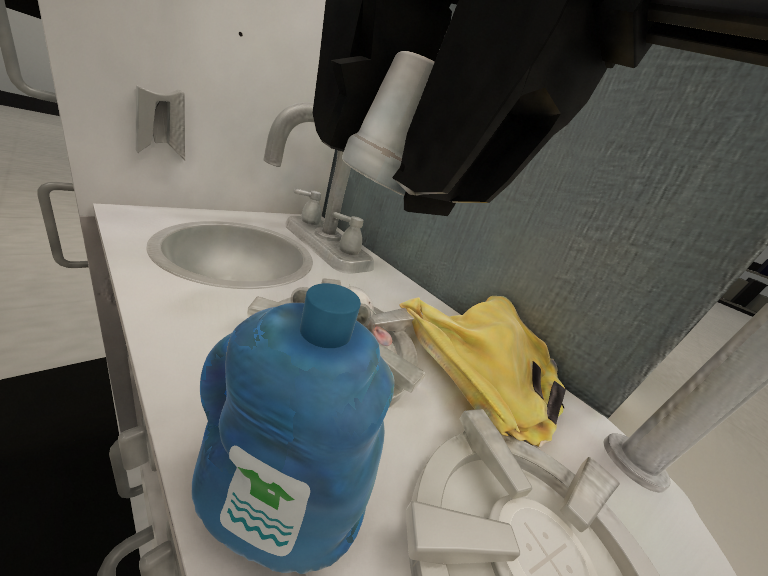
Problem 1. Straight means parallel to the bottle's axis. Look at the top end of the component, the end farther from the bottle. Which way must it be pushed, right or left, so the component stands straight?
Left

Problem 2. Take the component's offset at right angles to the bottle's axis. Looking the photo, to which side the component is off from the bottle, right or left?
Right

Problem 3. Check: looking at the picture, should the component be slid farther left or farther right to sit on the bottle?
Farther left

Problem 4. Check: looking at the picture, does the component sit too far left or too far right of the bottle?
Too far right

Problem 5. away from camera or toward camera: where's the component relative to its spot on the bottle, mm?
away from camera, 6 mm

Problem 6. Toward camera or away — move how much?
6 mm toward the camera.

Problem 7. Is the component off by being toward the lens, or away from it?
Away from the lens, 6 mm.
